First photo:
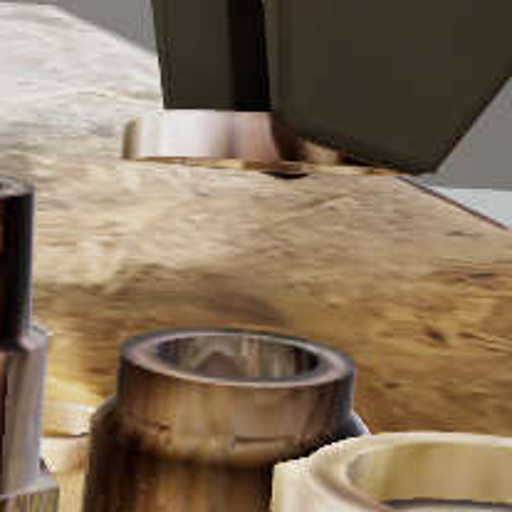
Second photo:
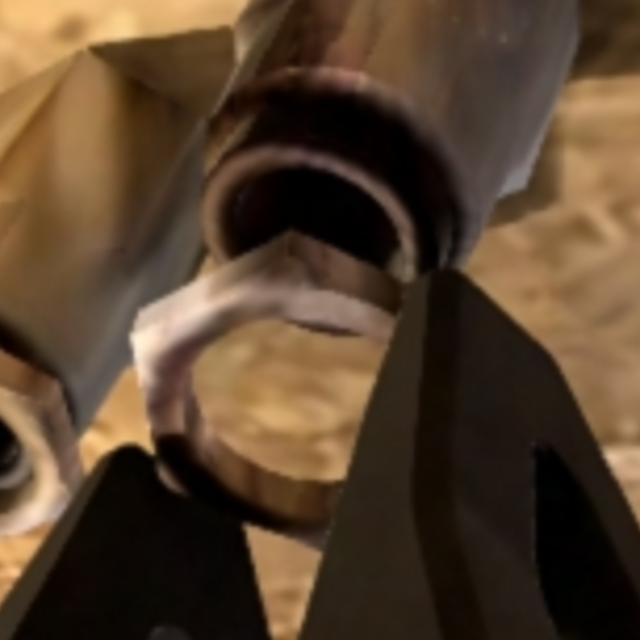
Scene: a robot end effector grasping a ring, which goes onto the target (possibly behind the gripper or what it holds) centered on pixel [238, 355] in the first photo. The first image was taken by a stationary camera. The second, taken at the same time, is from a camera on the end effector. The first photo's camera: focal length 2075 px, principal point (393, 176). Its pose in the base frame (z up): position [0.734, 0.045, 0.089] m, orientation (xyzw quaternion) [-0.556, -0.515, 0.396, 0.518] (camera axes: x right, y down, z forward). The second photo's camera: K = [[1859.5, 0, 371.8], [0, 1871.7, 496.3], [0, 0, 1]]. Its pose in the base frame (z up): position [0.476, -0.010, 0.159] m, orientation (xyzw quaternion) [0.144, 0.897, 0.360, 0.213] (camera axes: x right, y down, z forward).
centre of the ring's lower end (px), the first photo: (277, 166)
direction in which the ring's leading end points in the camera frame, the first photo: [-0.05, 1.00, -0.04]
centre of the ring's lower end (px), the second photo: (312, 388)
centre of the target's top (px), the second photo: (318, 239)
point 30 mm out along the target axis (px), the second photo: (196, 493)
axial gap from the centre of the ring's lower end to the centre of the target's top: 17 mm
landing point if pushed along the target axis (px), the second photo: (372, 254)
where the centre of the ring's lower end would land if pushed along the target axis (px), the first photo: (261, 346)
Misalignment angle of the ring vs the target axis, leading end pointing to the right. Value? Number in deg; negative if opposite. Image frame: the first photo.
+1.7
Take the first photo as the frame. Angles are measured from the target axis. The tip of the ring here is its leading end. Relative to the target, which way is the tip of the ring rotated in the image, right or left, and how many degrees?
Right, 1.7 degrees
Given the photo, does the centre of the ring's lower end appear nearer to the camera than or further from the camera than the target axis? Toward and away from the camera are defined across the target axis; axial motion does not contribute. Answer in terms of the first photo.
further
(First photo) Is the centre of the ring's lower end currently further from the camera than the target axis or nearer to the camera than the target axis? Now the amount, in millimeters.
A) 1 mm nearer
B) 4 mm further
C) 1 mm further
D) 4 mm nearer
B
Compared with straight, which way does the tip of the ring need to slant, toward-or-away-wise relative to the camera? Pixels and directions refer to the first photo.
Away from the camera
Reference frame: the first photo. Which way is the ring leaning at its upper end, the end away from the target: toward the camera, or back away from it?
Back away from it
